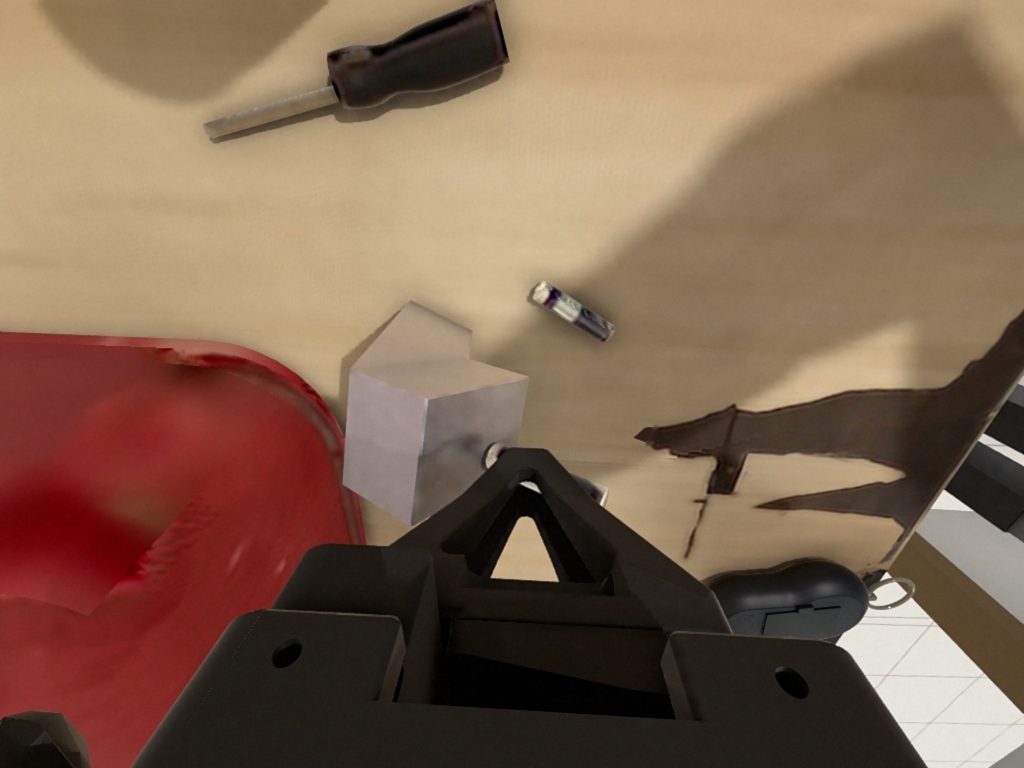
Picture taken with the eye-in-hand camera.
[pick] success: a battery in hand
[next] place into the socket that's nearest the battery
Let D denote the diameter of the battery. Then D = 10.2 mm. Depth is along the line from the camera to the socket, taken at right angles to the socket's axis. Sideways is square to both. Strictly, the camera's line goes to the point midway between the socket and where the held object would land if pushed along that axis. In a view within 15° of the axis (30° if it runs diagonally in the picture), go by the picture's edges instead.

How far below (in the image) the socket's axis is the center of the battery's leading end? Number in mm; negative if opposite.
-1

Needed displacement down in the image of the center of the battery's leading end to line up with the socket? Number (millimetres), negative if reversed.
1
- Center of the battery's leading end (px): (491, 454)
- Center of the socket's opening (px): (490, 456)
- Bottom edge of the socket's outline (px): (483, 471)
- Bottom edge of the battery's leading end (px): (485, 467)
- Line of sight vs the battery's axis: 62 deg
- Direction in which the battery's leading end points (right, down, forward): [-0.83, -0.26, 0.49]
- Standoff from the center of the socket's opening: 0 mm
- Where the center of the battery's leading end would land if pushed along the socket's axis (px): (490, 454)
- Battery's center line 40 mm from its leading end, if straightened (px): (591, 498)
